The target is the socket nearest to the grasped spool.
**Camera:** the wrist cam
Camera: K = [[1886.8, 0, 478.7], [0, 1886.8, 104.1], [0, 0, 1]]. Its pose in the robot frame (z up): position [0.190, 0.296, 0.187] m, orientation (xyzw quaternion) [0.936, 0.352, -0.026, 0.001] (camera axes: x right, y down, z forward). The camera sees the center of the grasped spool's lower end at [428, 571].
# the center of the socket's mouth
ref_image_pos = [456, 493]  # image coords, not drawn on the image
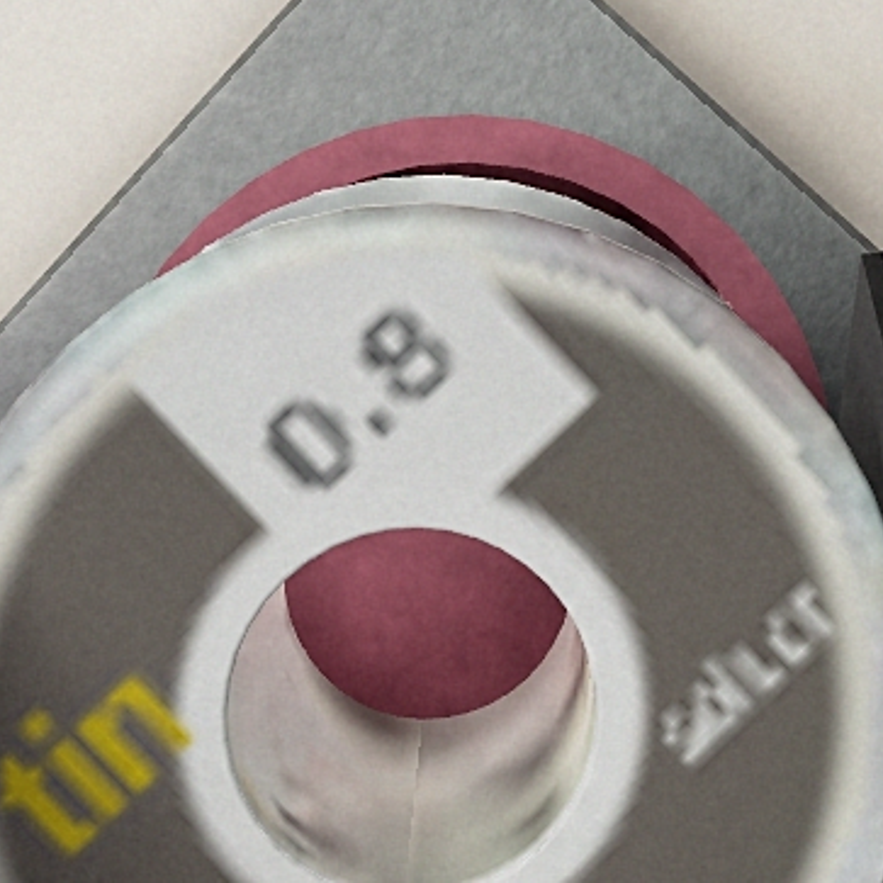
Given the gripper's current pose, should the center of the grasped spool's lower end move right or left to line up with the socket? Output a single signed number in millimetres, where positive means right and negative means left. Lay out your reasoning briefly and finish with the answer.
Leading end at [428, 571], socket at [456, 493]
Gap along the axis ≈ 30.0 mm
Pushed straight in, it lands at [454, 492]
Its miss has a component of 2.2 px left
Scale that way ≈ 11.36 px/mm
Offset = 2.2 / 11.36 = 0.2 mm
=> 0.2
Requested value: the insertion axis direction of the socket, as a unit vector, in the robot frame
[0.00, 0.00, -1.00]
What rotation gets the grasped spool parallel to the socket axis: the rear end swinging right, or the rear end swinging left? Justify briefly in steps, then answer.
Leading end at [428, 571]
30 mm back along its center line: [420, 710]
If it were straight, that would be at [387, 694]
The difference has a component of 33.2 px right
At about 17.77 px/mm, that's 33.2 / 17.77 = 1.9 mm
Its rear end leans asin(1.9 / 30) = 4° that way, so its leading end points left
=> Left
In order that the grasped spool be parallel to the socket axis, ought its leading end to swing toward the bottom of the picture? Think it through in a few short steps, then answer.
Leading end at [428, 571]
30 mm back along its center line: [420, 710]
If it were straight, that would be at [387, 694]
The difference has a component of 16.7 px toward the bottom of the picture
At about 17.92 px/mm, that's 16.7 / 17.92 = 0.9 mm
Its rear end leans asin(0.9 / 30) = 2° that way, so its leading end points toward the top of the picture
=> Yes
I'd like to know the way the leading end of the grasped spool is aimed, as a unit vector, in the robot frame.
[-0.07, -0.02, -1.00]
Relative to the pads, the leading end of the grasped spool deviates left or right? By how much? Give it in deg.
Left, 2°
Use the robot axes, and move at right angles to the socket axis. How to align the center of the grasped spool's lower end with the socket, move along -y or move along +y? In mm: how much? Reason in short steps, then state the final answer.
Move right ≈ 0.2 mm, along [0.75, 0.66, 0.00]
Move toward the bottom of the picture ≈ 0.0 mm, along [0.66, -0.75, 0.00]
y: 0.2 × 0.66 + 0.0 × -0.75 = 0.1 mm
=> +y, 0.1 mm
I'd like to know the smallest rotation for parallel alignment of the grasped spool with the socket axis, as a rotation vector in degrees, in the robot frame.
[1, -4, 0]
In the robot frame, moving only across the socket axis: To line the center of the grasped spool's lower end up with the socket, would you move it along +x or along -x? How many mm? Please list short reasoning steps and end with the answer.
Move right ≈ 0.2 mm, along [0.75, 0.66, 0.00]
Move toward the bottom of the picture ≈ 0.0 mm, along [0.66, -0.75, 0.00]
x: 0.2 × 0.75 + 0.0 × 0.66 = 0.2 mm
=> +x, 0.2 mm
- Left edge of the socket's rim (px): [126, 490]
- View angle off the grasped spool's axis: 15°
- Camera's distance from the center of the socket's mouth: 16.9 cm
